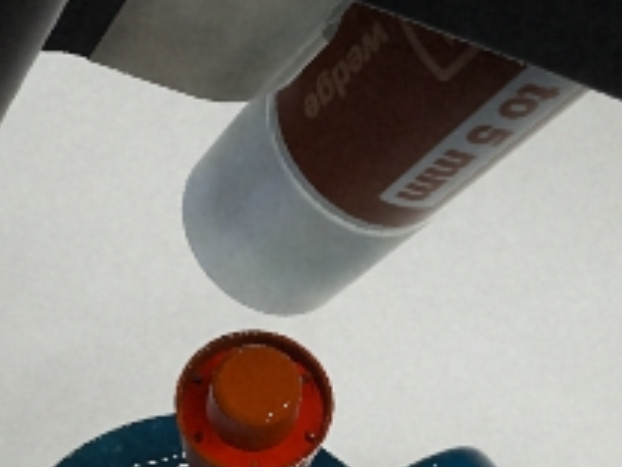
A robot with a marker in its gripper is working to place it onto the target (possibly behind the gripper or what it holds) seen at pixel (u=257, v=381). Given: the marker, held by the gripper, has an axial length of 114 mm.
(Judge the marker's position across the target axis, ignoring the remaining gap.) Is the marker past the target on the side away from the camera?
Yes

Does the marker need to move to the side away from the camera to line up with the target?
No

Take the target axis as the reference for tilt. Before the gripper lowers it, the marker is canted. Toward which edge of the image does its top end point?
Right

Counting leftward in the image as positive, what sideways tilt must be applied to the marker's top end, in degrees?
24°

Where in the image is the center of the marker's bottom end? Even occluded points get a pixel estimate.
(266, 229)

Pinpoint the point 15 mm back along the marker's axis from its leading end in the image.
(353, 145)

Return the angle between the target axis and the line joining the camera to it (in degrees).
25°

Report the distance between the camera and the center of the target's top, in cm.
14.4 cm

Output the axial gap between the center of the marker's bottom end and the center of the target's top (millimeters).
27.0 mm

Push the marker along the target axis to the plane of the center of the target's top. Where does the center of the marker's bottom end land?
(246, 354)
